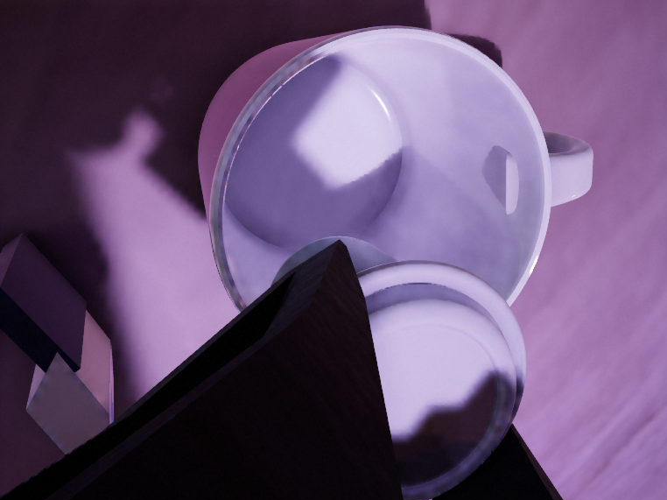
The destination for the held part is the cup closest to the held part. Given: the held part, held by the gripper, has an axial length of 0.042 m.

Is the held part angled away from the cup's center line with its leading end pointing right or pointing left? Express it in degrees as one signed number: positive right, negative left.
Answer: 0
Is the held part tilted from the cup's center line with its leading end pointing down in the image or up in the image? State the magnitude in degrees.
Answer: 0 degrees
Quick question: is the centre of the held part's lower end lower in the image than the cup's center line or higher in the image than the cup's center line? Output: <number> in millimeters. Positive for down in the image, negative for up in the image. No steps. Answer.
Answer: 8
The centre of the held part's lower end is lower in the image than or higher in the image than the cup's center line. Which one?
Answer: Lower
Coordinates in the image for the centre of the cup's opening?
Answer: (394, 216)
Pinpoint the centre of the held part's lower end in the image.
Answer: (331, 297)
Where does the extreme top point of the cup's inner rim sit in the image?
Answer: (398, 37)
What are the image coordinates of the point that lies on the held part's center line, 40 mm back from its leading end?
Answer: (411, 404)
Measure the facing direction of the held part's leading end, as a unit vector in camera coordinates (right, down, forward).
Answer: [-0.28, -0.30, 0.91]
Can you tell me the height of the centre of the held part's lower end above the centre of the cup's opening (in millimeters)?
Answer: 22 mm
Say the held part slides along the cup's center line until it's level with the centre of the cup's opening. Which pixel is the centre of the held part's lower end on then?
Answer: (302, 260)
